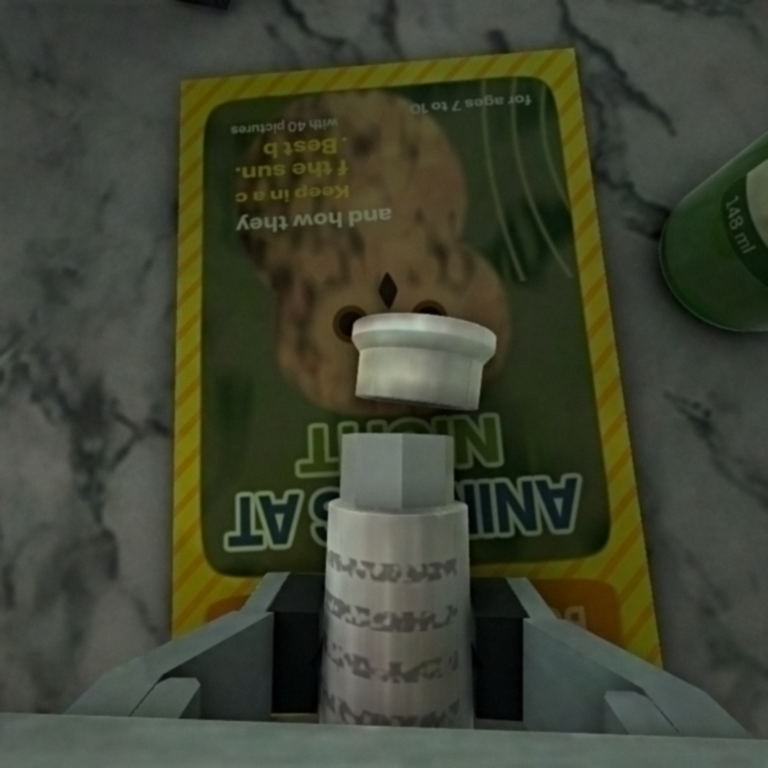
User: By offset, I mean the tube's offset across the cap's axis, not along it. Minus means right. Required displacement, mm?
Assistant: -3.1 mm
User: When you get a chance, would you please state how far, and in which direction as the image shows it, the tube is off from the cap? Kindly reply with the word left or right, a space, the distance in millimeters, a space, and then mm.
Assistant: left 3.1 mm
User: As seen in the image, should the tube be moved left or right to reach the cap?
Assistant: Right
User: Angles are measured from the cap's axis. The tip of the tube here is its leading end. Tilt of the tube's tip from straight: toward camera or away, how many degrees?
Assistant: Away, 5°
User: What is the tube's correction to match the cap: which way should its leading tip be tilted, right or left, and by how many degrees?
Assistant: Right, 6 degrees
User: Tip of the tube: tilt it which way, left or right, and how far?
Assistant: 6° to the right
